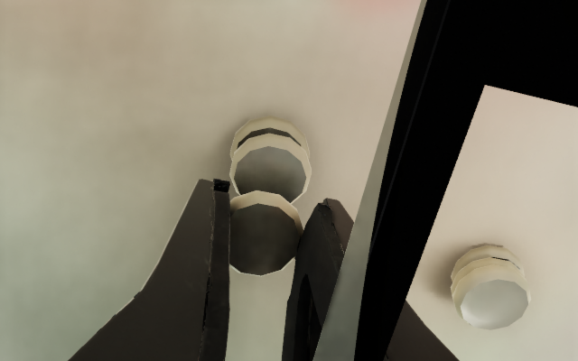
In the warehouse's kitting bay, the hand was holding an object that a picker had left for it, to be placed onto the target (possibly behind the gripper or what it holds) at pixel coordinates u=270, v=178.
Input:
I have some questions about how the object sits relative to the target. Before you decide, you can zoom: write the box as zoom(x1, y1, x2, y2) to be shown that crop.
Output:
zoom(140, 120, 360, 340)
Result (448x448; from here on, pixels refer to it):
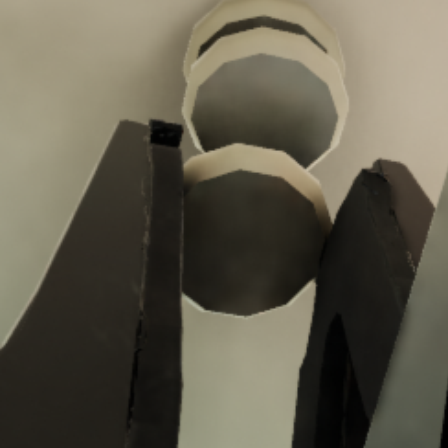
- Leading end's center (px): [240, 222]
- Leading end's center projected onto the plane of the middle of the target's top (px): [247, 148]
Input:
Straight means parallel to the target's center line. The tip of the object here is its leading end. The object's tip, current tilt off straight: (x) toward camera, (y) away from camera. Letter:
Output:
y
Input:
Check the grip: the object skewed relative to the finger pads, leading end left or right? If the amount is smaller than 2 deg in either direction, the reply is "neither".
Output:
neither
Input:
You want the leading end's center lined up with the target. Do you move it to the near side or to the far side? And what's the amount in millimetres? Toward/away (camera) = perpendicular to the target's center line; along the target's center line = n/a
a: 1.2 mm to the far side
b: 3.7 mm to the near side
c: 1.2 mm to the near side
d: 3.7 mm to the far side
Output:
b
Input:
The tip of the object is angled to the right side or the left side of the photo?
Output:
It is angled to the left side.
